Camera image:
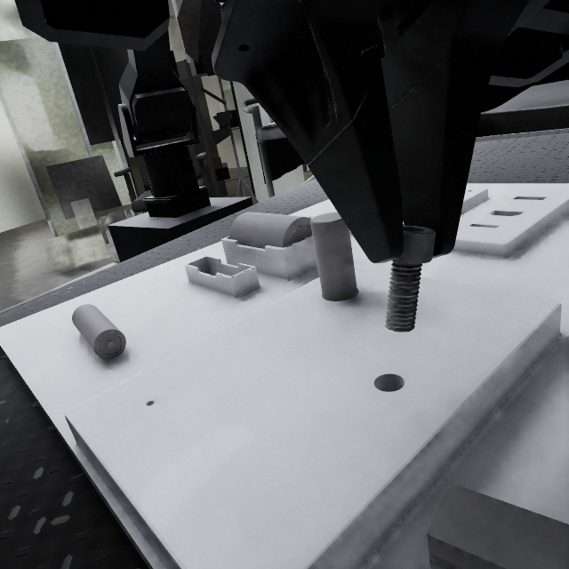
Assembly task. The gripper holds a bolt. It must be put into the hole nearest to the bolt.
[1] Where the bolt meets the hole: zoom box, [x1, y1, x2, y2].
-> [300, 220, 520, 440]
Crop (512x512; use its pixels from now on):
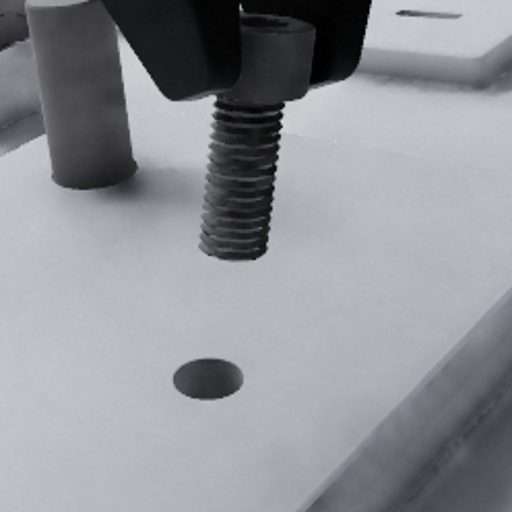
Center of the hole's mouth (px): x=208, y=377
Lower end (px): x=232, y=250
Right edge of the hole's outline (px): x=243, y=376
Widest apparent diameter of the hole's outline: 69 px
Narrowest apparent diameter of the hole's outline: 40 px
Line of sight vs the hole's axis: 54 degrees
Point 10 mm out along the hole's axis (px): x=201, y=312
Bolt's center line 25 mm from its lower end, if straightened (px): x=214, y=57
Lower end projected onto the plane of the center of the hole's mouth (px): x=244, y=380
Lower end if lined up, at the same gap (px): x=194, y=249
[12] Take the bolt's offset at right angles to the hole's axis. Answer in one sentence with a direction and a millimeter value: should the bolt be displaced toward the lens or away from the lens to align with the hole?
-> It should be displaced 1 mm away from the lens.
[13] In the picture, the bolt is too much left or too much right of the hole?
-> Too much right
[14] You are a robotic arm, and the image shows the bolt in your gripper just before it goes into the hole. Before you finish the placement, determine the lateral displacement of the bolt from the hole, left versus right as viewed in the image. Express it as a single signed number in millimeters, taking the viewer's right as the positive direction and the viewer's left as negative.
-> +5 mm
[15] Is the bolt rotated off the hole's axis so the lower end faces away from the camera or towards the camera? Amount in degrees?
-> Towards, 7 degrees
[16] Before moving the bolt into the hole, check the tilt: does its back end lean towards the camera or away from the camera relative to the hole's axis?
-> Away
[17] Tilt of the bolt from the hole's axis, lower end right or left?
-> Left
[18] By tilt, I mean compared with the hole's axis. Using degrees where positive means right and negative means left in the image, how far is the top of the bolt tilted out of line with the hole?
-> 11°
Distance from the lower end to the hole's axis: 5 mm
